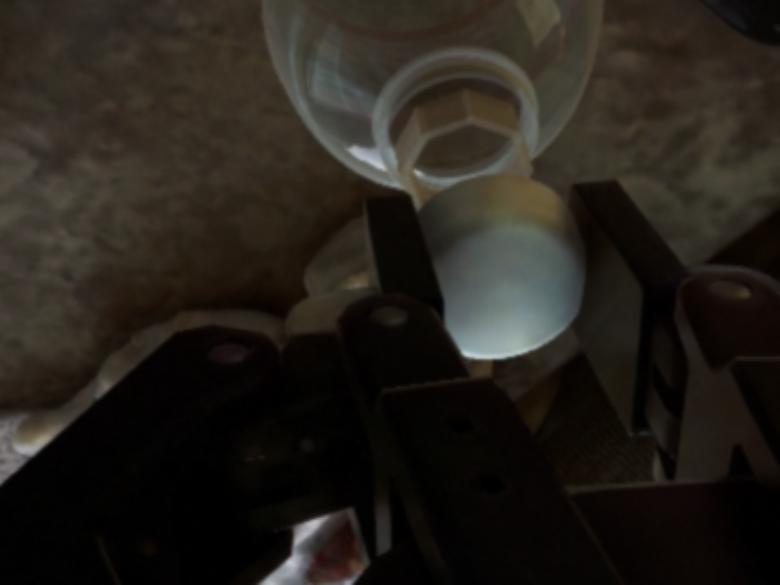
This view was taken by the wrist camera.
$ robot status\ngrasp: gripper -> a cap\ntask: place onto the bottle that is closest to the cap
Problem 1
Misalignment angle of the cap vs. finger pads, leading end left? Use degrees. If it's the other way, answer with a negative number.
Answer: 0
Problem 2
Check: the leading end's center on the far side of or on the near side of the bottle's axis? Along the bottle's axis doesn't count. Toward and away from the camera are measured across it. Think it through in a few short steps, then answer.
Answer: Leading end at (488, 251), bottle at (466, 173)
Gap along the axis ≈ 17.6 mm
Pushed straight on, it lands at (472, 180)
Its miss has a component of 8.0 px to the far side
Scale that way ≈ 4.9 px/mm
Offset = 8.0 / 4.9 = 1.6 mm
So: Far side
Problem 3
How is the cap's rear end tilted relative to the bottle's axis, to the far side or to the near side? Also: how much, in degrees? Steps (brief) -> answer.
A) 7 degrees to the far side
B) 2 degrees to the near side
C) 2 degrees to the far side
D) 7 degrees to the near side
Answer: Leading end at (488, 251)
10 mm back along its center line: (500, 289)
If it were straight, that would be at (498, 296)
The difference has a component of 6.1 px to the near side
At about 4.97 px/mm, that's 6.1 / 4.97 = 1.2 mm
Its rear end leans asin(1.2 / 10) = 7° that way, so its leading end points to the far side
So: D
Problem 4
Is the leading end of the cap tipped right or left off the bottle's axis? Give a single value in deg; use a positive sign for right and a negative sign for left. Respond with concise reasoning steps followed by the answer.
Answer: Leading end at (488, 251)
10 mm back along its center line: (500, 289)
If it were straight, that would be at (498, 296)
The difference has a component of 3.6 px right
At about 7.04 px/mm, that's 3.6 / 7.04 = 0.5 mm
Its rear end leans asin(0.5 / 10) = 3° that way, so its leading end points left
So: -3
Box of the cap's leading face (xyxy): [399, 173, 577, 322]
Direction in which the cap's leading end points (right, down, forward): [-0.05, -0.61, 0.79]
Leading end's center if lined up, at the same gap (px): (481, 244)
